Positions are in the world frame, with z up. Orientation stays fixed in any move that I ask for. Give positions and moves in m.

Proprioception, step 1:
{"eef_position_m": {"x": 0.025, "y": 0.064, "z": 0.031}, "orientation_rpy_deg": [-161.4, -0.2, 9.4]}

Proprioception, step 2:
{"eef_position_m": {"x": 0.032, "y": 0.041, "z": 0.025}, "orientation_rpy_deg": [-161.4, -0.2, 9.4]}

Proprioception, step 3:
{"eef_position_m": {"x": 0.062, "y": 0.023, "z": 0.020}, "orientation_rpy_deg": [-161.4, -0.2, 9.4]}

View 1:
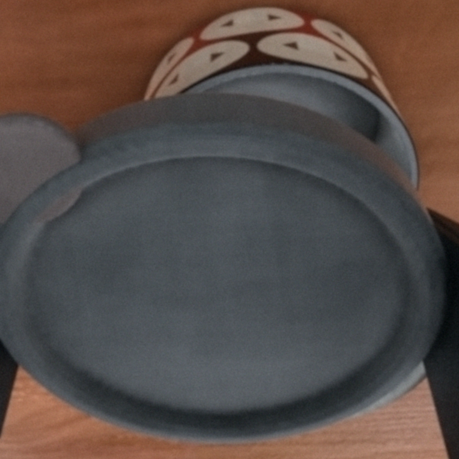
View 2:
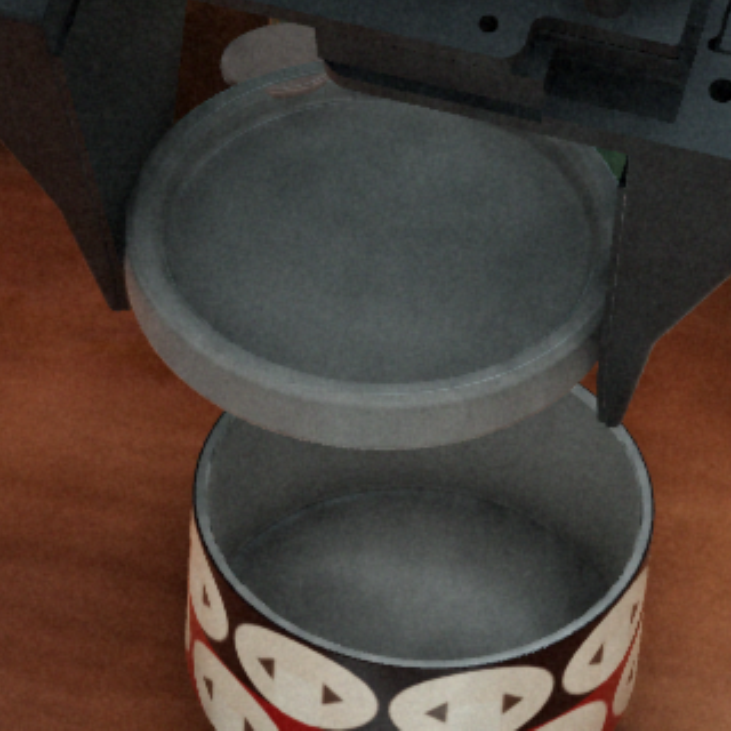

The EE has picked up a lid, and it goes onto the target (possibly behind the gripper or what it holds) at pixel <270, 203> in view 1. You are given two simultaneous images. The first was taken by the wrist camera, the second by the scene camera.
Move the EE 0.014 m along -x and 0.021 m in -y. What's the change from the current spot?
{"x": -0.014, "y": -0.021, "z": 0.000}
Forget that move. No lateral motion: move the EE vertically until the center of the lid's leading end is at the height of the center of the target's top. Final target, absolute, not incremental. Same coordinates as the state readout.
{"x": 0.062, "y": 0.023, "z": -0.012}
